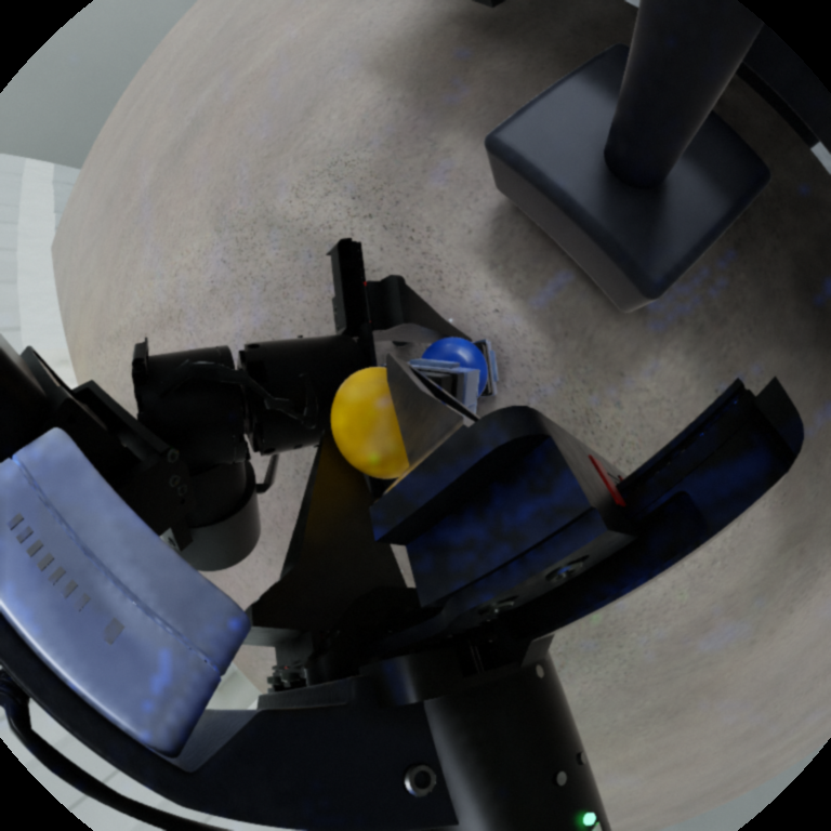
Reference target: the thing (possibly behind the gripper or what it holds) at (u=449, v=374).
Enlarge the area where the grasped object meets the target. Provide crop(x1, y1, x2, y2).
crop(330, 300, 510, 480)
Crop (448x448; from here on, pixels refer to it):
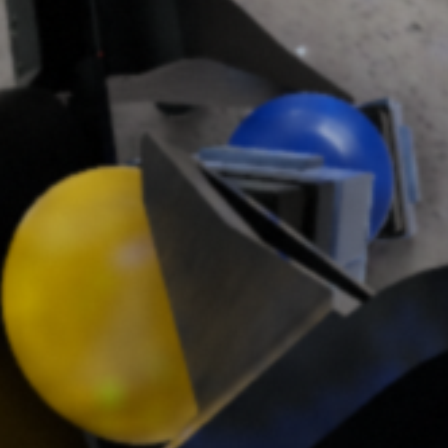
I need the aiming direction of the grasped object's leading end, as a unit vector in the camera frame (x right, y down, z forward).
[0.43, -0.18, 0.89]
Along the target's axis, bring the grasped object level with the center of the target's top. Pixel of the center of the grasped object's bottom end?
[293, 242]
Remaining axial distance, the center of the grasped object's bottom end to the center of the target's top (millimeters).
Hard to tell from nearly end-on: probably 0 to 19 mm. A side view would help.
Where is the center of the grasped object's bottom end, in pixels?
[275, 249]
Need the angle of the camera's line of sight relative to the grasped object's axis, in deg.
23°
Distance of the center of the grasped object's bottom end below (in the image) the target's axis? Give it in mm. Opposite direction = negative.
12.9
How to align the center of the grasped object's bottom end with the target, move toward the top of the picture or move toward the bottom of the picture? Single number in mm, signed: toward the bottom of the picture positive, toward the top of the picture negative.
-12.9
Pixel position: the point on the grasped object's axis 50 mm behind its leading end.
[158, 295]
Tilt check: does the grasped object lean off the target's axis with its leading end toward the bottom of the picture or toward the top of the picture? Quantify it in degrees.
up, 2°
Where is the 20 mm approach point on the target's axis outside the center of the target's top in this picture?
[274, 188]
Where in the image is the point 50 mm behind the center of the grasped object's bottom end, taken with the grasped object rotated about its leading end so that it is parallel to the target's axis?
[195, 286]
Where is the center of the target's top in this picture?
[296, 184]
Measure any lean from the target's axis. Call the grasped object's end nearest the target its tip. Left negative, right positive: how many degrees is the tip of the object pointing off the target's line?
7°
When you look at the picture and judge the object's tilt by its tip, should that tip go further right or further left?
The tip should go further left.
